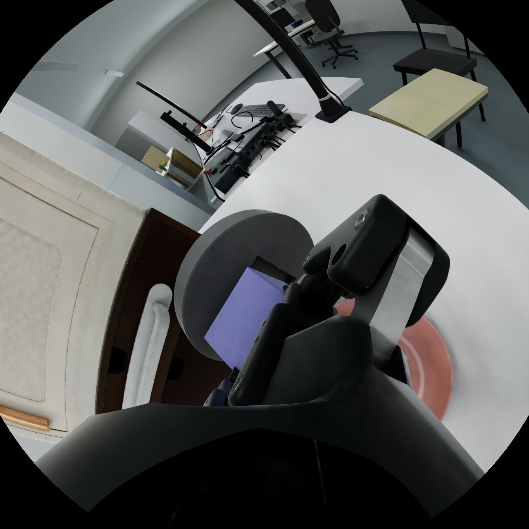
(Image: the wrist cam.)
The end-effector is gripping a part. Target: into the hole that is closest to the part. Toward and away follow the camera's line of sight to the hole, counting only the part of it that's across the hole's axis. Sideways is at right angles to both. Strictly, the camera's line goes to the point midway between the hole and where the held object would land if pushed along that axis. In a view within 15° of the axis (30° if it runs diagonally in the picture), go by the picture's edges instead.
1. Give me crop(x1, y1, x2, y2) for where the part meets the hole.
crop(120, 150, 350, 380)
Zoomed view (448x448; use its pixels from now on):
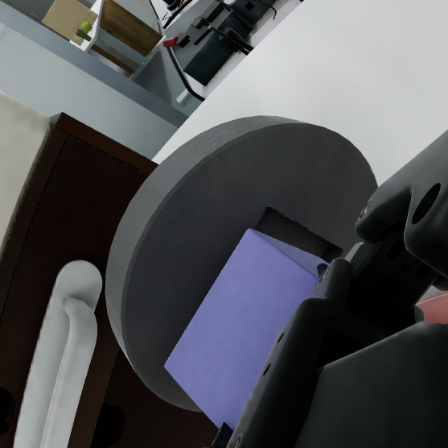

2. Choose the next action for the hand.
Swing the part's rear end 14° to the near side, pivoting on its leading end. Shift the part 14.4 mm toward the top of the picture and 24.0 mm to the far side. Then slide it straight in.

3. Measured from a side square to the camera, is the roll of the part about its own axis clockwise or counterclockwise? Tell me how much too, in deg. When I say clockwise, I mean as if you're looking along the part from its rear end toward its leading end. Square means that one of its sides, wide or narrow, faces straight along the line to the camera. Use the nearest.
counterclockwise, 18°
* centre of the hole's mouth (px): (278, 287)
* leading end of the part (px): (249, 306)
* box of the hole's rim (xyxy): [198, 205, 343, 348]
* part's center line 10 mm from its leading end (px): (267, 322)
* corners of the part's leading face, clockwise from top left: (247, 226), (320, 257), (251, 360), (161, 366)
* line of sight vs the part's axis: 62°
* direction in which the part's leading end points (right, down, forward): [-0.70, -0.48, 0.52]
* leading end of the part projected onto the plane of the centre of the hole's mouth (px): (229, 289)
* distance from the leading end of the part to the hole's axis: 27.9 mm
